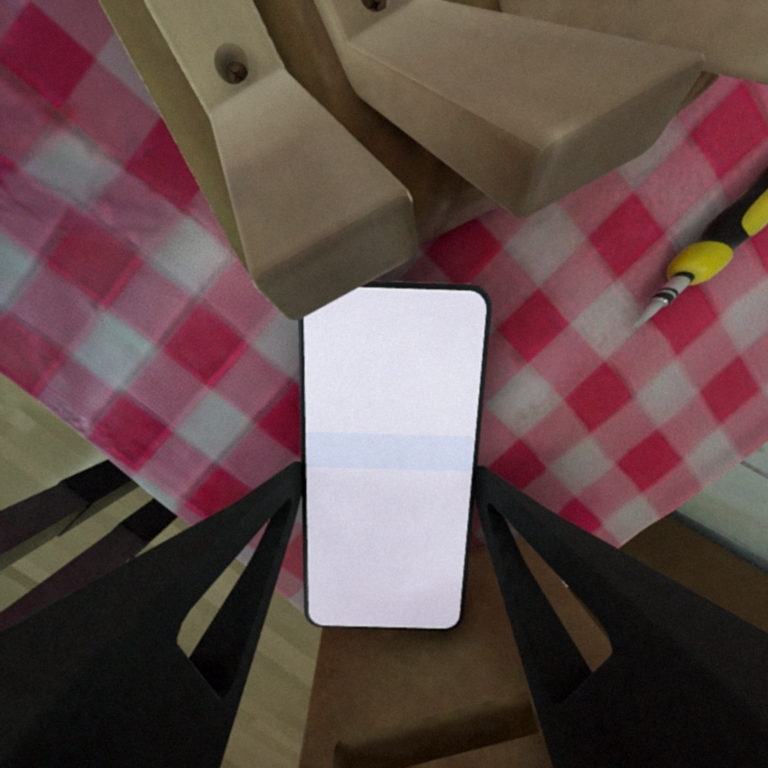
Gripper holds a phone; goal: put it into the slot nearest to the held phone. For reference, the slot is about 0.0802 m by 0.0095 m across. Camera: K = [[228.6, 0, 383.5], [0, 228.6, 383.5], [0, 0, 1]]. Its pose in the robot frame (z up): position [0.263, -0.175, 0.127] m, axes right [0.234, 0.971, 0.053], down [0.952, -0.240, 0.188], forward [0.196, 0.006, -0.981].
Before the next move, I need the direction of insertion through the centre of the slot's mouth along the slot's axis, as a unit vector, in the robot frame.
[1.00, 0.00, 0.00]
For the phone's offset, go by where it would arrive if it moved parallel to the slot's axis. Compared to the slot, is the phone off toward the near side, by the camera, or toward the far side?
Toward the far side, 35.5 mm.
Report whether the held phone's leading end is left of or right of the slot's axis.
Left
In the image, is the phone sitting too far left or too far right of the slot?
Left
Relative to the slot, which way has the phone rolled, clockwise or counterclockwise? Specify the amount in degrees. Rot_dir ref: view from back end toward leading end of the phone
Clockwise, 3°
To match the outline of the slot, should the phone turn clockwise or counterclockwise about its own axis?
Counterclockwise
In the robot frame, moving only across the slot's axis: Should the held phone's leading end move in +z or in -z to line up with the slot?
+z
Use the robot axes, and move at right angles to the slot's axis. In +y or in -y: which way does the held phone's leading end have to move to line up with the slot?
+y
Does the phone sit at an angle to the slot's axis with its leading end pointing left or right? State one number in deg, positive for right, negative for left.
-16
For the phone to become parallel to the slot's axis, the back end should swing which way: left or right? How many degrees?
Left, 16°
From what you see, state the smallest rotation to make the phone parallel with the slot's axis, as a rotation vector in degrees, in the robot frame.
[0, 3, 15]
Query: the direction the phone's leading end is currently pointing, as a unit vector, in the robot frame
[0.96, -0.27, 0.05]
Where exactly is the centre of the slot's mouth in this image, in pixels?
[436, 736]
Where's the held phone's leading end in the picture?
[383, 622]
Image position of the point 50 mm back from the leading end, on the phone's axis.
[386, 533]
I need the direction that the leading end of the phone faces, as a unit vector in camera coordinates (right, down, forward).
[-0.03, 0.99, 0.14]
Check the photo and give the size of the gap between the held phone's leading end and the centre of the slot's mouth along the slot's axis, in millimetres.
10.5 mm
